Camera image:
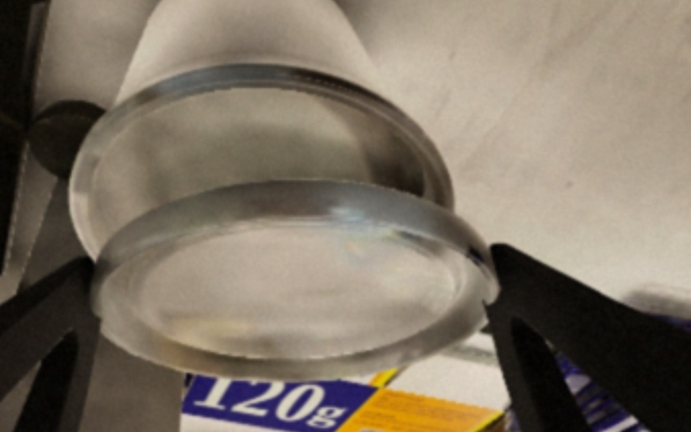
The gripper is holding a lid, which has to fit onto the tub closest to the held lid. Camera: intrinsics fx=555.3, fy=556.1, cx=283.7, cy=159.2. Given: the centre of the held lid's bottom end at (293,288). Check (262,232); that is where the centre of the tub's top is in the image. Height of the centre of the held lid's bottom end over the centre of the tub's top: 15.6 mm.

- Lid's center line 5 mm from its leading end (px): (293,310)
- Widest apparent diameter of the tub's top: 388 px
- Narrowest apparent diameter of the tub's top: 262 px
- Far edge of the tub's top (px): (262,334)
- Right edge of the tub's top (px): (451,237)
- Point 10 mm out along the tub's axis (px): (260,265)
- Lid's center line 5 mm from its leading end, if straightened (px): (293,308)
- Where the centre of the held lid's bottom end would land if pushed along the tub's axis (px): (293,235)

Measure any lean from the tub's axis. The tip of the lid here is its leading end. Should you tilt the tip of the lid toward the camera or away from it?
away

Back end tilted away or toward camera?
away

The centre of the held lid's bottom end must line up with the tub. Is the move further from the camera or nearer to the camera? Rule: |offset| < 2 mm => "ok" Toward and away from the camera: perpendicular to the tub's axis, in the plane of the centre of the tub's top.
ok

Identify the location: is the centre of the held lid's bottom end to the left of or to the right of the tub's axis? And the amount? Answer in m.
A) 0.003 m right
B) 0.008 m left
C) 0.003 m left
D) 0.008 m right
D

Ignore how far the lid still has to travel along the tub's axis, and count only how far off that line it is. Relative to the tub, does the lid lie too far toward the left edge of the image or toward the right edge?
It lies too far toward the right edge.

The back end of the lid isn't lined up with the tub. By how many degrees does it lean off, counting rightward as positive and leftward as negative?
+2°
